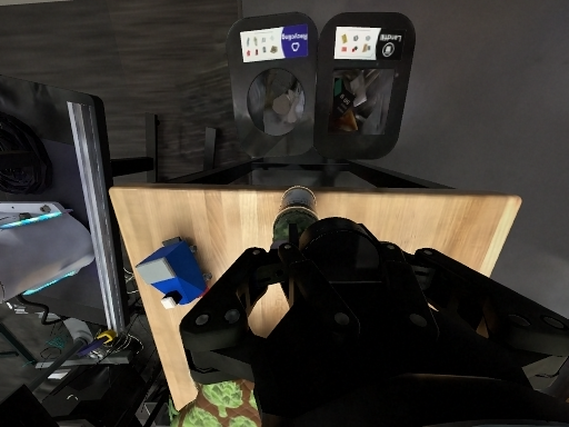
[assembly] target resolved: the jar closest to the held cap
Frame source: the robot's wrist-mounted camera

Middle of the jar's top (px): (296, 241)
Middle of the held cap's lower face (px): (332, 250)
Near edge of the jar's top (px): (293, 219)
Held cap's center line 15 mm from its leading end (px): (337, 262)
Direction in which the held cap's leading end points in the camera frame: [0.03, -0.33, 0.94]
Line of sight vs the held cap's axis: 32°
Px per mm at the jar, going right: 1.2
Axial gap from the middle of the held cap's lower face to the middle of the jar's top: 29.1 mm
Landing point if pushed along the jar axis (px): (327, 232)
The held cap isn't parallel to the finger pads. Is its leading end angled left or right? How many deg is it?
0°
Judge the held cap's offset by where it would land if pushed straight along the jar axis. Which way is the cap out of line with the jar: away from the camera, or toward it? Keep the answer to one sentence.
It is out of line toward the camera.
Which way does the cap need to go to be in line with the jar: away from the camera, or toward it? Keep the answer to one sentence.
It needs to go away from the camera.
